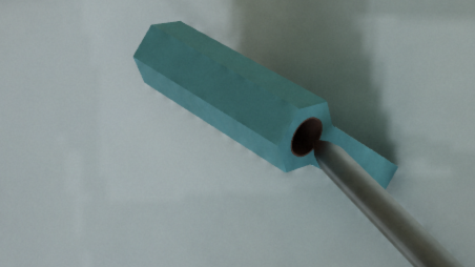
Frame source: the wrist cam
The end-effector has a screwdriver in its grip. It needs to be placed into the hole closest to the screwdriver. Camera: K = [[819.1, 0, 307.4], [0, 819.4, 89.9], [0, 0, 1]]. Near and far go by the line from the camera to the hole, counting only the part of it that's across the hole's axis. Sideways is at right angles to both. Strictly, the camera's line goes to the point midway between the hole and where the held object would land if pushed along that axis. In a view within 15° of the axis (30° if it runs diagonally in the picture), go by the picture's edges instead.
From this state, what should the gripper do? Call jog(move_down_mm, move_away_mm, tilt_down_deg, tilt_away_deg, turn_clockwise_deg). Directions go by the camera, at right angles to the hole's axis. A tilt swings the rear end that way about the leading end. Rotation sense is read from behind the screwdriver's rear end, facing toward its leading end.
jog(-0.1, -3.6, -9, 20, 0)
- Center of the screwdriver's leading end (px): (316, 142)
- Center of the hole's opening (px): (306, 137)
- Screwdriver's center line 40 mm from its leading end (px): (412, 242)
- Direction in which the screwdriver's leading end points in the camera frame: [-0.42, -0.39, 0.82]
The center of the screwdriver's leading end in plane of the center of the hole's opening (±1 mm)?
Yes
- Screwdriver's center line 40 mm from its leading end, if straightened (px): (470, 233)
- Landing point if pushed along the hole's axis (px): (314, 142)
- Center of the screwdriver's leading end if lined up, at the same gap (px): (308, 138)
